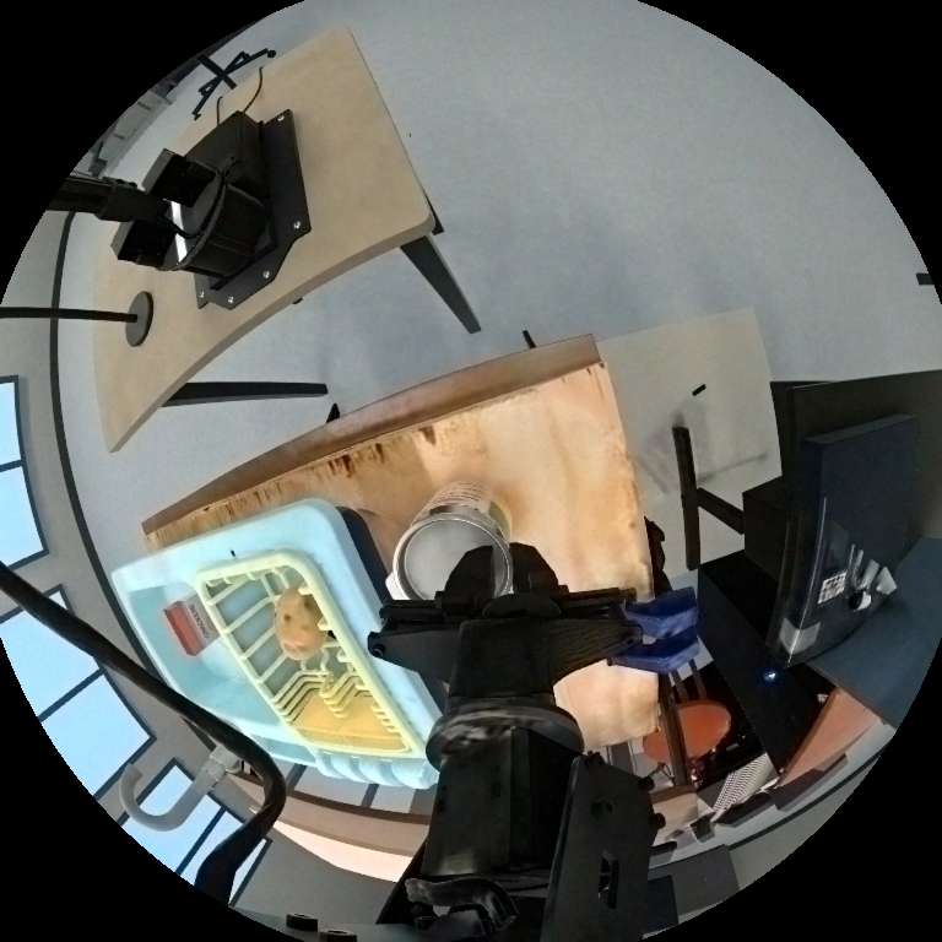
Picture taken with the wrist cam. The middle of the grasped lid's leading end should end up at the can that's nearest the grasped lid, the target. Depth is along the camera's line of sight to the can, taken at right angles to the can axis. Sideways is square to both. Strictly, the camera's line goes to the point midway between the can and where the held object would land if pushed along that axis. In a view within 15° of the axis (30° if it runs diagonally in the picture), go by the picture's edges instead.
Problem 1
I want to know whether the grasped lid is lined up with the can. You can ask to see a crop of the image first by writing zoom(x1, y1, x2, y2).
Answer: zoom(360, 460, 560, 660)
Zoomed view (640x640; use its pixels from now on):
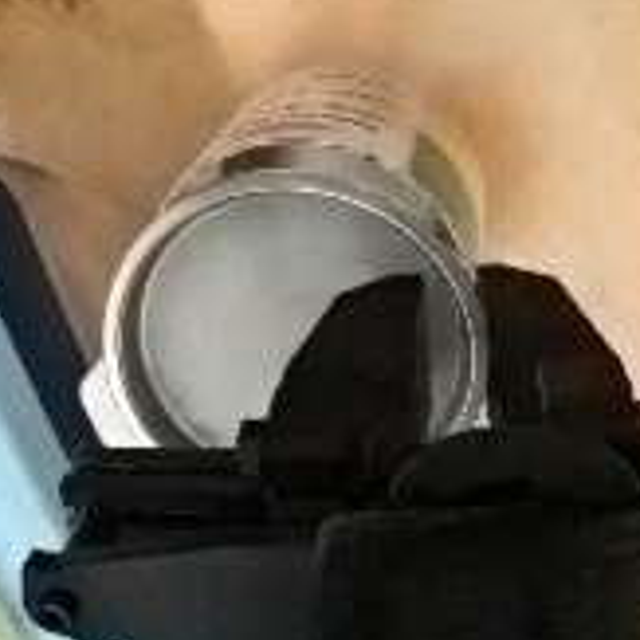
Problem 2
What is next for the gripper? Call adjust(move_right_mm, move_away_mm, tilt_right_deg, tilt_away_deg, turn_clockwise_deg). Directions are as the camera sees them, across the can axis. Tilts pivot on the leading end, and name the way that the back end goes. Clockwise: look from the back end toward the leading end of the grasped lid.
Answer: adjust(-1.8, -1.0, -1, 6, 0)
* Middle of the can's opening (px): [303, 299]
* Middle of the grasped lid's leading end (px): [298, 339]
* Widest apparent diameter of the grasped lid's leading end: 329 px
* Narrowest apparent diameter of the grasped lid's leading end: 295 px
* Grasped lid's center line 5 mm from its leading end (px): [294, 351]
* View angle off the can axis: 28°
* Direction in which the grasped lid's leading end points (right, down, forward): [0.08, -0.12, 0.99]
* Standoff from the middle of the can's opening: 0.0120 m
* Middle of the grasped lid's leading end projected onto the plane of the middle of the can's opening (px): [311, 308]
